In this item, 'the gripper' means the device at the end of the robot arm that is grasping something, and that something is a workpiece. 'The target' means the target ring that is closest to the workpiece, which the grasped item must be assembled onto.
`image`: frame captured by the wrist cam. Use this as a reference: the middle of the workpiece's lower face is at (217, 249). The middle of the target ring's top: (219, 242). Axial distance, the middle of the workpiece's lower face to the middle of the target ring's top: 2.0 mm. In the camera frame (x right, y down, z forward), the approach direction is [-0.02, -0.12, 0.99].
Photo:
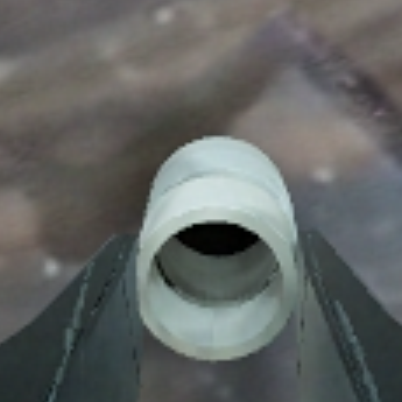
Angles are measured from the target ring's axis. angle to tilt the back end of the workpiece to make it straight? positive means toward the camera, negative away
+4°
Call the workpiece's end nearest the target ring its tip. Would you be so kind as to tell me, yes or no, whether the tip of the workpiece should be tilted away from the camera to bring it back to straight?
Yes
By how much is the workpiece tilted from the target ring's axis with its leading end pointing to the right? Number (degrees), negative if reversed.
1
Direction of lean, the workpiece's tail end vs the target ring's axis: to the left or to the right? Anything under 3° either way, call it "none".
none
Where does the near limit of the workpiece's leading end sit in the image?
(219, 175)
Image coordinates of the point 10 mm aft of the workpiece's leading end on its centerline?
(215, 283)
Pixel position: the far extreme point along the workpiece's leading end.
(214, 322)
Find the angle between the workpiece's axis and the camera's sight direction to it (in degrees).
24
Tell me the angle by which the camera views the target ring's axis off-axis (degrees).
20
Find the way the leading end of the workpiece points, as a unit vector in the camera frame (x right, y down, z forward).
[0.00, -0.19, 0.98]
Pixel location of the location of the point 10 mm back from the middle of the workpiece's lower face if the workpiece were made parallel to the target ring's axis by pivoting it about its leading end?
(216, 277)
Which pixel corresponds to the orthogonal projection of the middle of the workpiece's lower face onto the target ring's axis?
(218, 247)
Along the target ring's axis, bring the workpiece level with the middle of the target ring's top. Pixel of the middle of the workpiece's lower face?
(217, 244)
